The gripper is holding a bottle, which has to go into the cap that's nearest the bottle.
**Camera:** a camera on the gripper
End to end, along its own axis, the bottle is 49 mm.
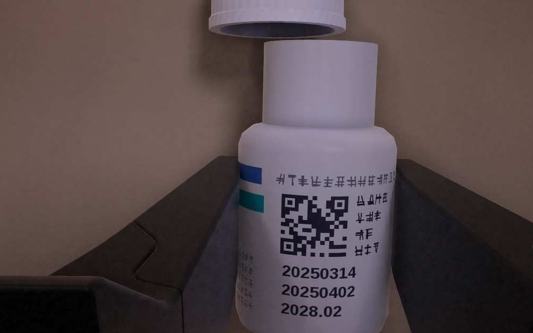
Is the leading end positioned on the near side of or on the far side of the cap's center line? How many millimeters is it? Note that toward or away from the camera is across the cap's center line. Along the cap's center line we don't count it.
8.4 mm to the near side
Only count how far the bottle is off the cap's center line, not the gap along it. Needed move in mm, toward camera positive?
-8.4 mm
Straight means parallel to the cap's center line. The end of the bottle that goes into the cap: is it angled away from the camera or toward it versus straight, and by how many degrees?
Toward the camera, 1.8°
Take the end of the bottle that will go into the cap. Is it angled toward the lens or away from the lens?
Toward the lens
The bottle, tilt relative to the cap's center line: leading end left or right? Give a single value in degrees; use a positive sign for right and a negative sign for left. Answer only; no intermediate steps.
+0.9
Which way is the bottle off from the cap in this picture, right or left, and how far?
Right, 7.6 mm
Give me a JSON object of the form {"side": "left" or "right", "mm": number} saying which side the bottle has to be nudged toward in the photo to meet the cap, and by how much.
{"side": "left", "mm": 7.6}
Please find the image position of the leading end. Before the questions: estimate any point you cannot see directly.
(320, 44)
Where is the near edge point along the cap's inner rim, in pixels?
(274, 22)
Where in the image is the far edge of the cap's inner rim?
(278, 37)
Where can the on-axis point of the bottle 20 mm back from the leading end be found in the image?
(316, 162)
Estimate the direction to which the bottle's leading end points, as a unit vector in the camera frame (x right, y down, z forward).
[0.02, -0.99, -0.14]
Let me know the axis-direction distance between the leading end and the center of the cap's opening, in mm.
3.3
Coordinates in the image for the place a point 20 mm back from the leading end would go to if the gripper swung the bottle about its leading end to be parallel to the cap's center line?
(318, 162)
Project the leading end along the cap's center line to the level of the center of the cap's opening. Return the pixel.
(321, 24)
